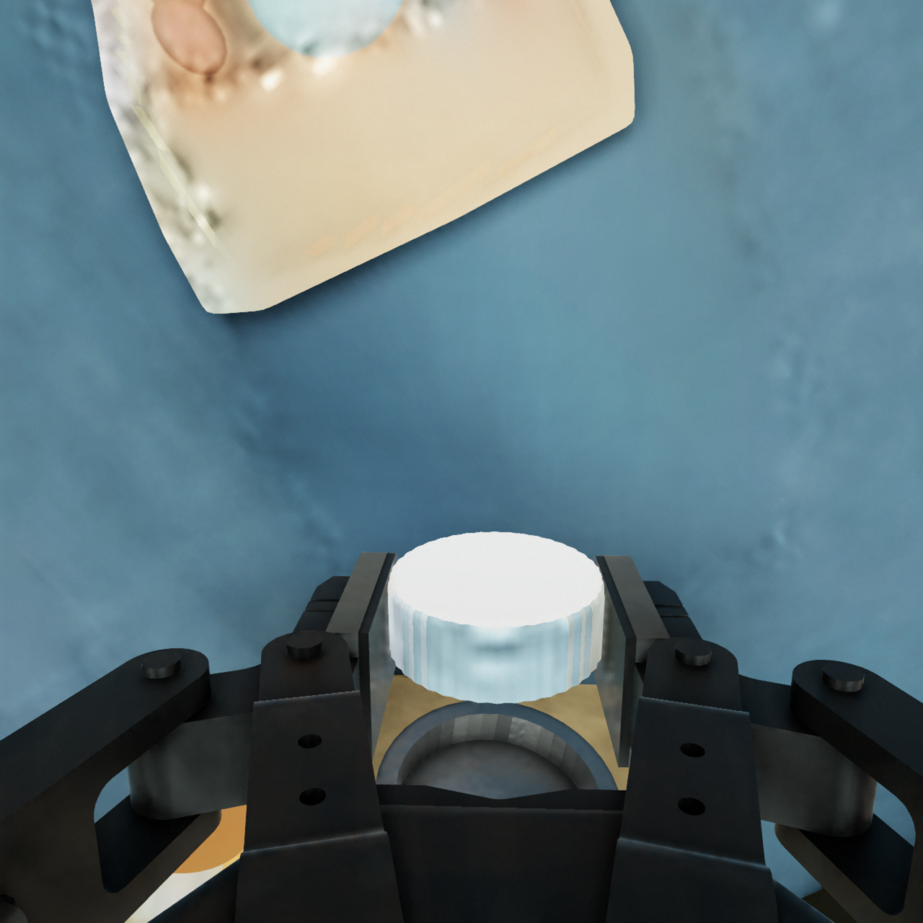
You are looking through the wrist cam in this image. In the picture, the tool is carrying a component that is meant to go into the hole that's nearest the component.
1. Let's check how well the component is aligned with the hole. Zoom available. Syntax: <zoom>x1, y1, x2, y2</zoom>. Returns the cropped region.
<zoom>160, 413, 670, 923</zoom>
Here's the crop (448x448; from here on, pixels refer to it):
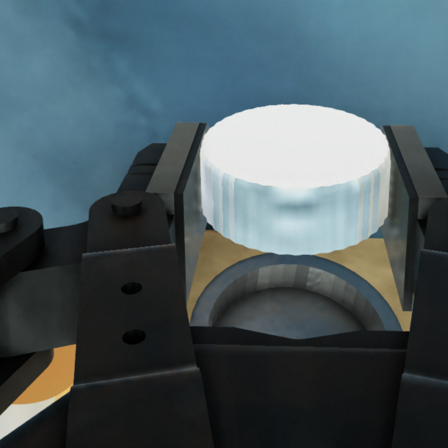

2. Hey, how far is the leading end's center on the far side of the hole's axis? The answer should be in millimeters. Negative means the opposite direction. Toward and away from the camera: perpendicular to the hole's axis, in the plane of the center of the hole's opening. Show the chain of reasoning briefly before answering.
Leading end at (294, 200), hole at (298, 335)
Gap along the axis ≈ 38.1 mm
Pushed straight in, it lands at (274, 320)
Its miss has a component of 8.8 px away from the camera
Scale that way ≈ 3.57 px/mm
Offset = 8.8 / 3.57 = 2.5 mm
So: 2.5

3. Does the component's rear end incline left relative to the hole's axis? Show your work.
Leading end at (294, 200)
10 mm back along its center line: (295, 157)
If it were straight, that would be at (300, 164)
The difference has a component of 7.0 px left
At about 4.91 px/mm, that's 7.0 / 4.91 = 1.4 mm
Its rear end leans asin(1.4 / 10) = 8° that way, so its leading end points right
So: Yes

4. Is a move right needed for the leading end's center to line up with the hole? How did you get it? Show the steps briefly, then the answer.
Leading end at (294, 200), hole at (298, 335)
Gap along the axis ≈ 38.1 mm
Pushed straight in, it lands at (274, 320)
Its miss has a component of 26.4 px left
Scale that way ≈ 4.28 px/mm
Offset = 26.4 / 4.28 = 6.2 mm
So: Yes

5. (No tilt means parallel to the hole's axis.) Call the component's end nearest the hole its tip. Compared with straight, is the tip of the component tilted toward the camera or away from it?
The tip is tilted 11° toward the camera.

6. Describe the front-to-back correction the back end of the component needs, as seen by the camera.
Leaning toward the camera

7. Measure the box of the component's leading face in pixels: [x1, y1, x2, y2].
[201, 157, 388, 256]

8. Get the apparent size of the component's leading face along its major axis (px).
187

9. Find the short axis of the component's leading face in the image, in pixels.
99

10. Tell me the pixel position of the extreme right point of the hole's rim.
(389, 355)

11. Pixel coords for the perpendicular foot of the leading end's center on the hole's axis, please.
(322, 214)
